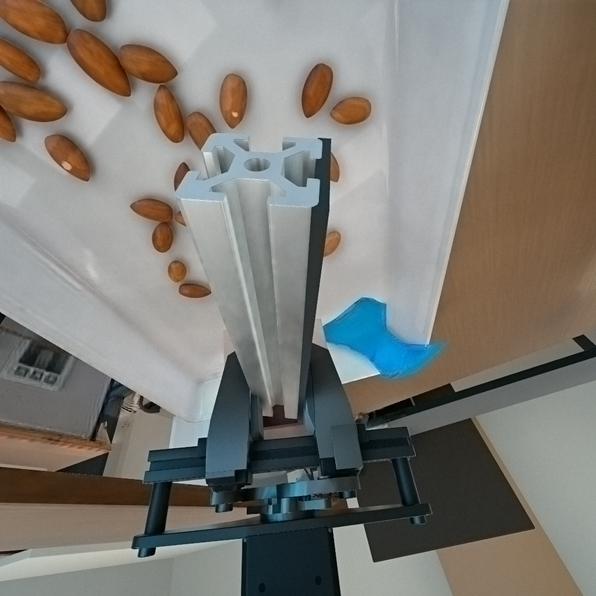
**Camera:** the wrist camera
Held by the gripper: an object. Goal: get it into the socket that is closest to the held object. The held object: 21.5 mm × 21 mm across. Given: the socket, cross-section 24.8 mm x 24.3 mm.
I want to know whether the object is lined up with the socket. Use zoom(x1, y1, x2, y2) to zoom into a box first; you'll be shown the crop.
zoom(250, 330, 380, 460)
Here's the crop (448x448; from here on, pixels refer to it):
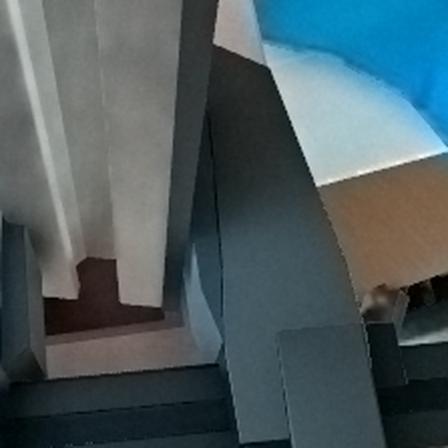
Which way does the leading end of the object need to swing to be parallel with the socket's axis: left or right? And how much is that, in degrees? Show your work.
Leading end at (111, 231)
50 mm back along its center line: (99, 92)
If it were straight, that would be at (113, 137)
The difference has a component of 15.4 px left
At about 9.46 px/mm, that's 15.4 / 9.46 = 1.6 mm
Its back end leans asin(1.6 / 50) = 2° that way, so its leading end points right
Answer: Left, 2 degrees
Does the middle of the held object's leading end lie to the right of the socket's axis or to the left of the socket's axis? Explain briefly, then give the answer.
Leading end at (111, 231), socket at (87, 250)
Gap along the axis ≈ 15.0 mm
Pushed straight in, it lands at (111, 249)
Its miss has a component of 24.0 px right
Scale that way ≈ 6.12 px/mm
Offset = 24.0 / 6.12 = 3.9 mm
Answer: Right
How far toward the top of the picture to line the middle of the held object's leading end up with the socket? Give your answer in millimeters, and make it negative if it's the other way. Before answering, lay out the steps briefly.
Leading end at (111, 231), socket at (87, 250)
Gap along the axis ≈ 15.0 mm
Pushed straight in, it lands at (111, 249)
Its miss has a component of 1.7 px toward the top of the picture
Scale that way ≈ 6.45 px/mm
Offset = 1.7 / 6.45 = 0.3 mm
Answer: -0.3
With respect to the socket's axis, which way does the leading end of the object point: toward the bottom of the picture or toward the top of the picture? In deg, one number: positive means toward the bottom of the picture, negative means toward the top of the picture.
6
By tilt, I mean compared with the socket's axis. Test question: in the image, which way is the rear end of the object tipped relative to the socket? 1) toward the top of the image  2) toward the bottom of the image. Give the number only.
1
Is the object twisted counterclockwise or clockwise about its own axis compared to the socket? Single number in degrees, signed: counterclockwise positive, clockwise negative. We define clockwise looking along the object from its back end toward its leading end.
-14
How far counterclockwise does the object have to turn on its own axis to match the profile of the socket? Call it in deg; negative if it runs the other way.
14
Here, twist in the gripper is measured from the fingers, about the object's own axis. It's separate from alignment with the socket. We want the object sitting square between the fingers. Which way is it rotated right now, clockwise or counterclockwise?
Right now it's rotated clockwise, by 10°.
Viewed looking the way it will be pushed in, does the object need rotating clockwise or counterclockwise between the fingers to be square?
counterclockwise
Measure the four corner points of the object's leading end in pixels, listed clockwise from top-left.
(51, 157), (188, 169), (177, 312), (29, 298)
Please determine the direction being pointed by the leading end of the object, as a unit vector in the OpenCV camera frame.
[-0.02, 0.59, 0.81]
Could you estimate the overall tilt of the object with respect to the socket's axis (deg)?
6 degrees
